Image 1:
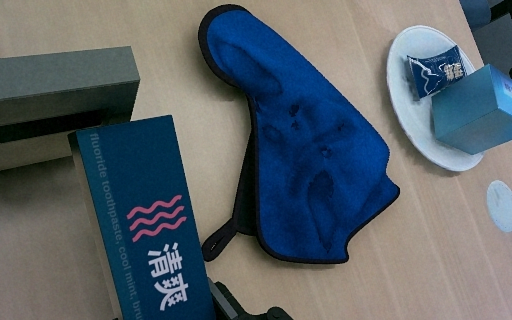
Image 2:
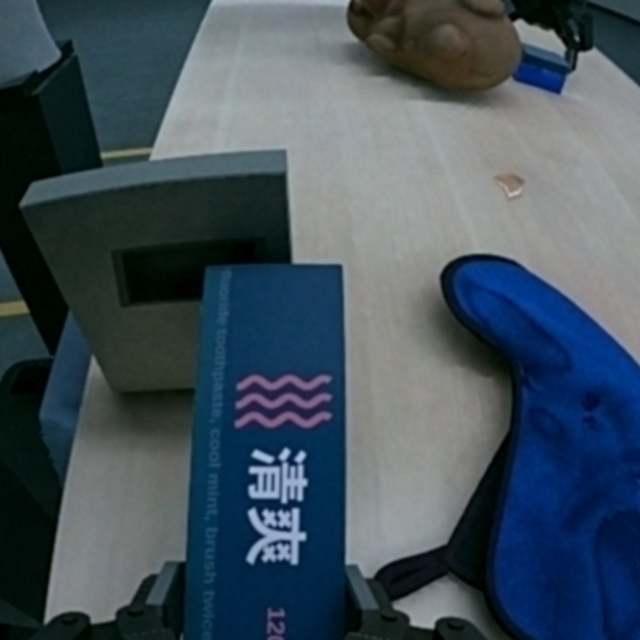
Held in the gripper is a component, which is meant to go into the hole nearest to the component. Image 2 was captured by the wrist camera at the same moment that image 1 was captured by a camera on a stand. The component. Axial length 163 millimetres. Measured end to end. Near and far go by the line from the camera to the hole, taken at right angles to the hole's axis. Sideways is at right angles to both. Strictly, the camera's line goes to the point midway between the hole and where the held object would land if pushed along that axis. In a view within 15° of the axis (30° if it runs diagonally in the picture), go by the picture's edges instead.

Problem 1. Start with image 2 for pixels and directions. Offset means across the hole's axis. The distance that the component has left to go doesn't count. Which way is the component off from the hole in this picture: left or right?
right
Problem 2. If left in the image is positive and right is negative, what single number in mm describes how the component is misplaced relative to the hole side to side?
-34 mm
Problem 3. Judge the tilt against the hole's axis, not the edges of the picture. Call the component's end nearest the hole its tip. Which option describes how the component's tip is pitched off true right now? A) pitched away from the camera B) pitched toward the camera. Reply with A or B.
B
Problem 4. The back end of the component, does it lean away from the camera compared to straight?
Yes
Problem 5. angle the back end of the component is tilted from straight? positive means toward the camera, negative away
-14°
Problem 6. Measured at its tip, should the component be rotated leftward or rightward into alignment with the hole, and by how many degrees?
Rightward, 2°
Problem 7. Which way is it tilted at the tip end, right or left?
left
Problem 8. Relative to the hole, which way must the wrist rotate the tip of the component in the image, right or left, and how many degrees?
Right, 2 degrees
